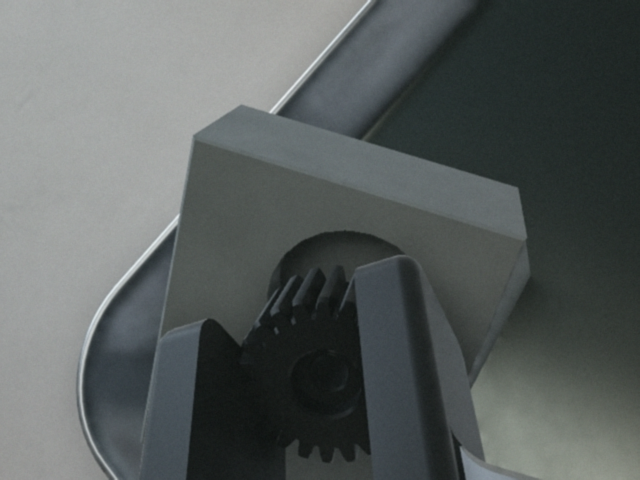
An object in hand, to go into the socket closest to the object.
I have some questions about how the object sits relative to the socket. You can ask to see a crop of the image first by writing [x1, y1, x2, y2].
[210, 140, 550, 480]
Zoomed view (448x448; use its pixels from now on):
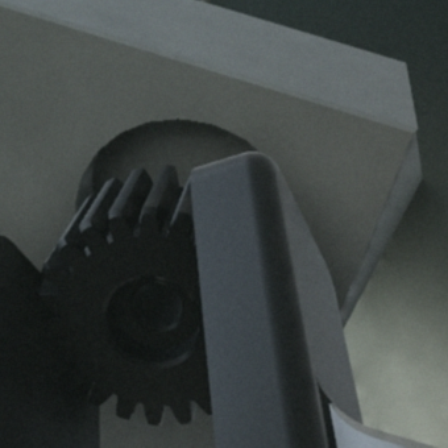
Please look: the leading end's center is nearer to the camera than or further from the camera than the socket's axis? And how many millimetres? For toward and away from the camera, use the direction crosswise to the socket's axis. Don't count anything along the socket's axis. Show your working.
Leading end at [171, 265], socket at [183, 223]
Gap along the axis ≈ 6.1 mm
Pushed straight in, it lands at [181, 236]
Its miss has a component of 13.1 px further from the camera
Scale that way ≈ 8.18 px/mm
Offset = 13.1 / 8.18 = 1.6 mm
Answer: 1.6 mm further
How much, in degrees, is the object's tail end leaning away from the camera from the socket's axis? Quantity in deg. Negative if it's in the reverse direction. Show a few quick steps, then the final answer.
If it were straight, the object would be seen about 32° from end-on
It's seen about 27° from end-on
Its tail end leans 32 - 27 = 5° nearer to the camera, so its leading end points further from the camera
Answer: -5
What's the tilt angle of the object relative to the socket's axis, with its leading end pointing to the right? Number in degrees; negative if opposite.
0
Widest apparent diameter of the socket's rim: 223 px
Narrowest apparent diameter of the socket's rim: 194 px
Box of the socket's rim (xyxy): [76, 119, 295, 318]
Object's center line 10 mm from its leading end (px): [154, 313]
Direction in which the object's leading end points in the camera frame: [0.18, -0.29, 0.94]
